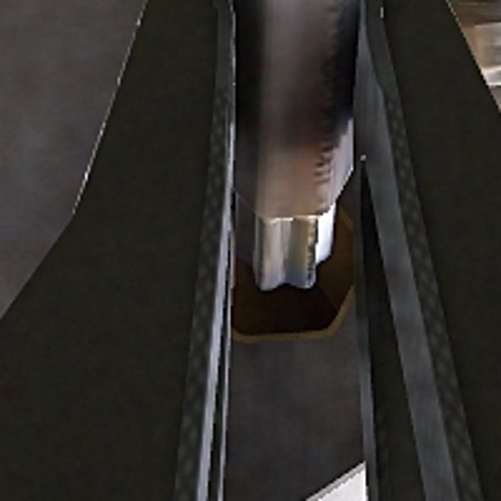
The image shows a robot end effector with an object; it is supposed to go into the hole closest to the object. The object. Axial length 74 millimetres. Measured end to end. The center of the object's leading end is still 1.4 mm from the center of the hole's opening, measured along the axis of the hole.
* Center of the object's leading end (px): x=282, y=255
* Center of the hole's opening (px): x=279, y=260
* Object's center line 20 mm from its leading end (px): x=289, y=118
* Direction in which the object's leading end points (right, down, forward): [-0.01, 0.68, 0.73]

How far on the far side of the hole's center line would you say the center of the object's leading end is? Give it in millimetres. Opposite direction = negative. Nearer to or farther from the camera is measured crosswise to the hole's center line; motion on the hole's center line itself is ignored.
-0.1

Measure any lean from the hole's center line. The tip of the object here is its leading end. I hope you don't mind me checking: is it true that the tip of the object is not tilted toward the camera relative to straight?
No
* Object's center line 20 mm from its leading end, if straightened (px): x=286, y=153
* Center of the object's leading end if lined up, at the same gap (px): x=279, y=254
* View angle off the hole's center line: 22.8 degrees

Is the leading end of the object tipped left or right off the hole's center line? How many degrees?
0.5 degrees left
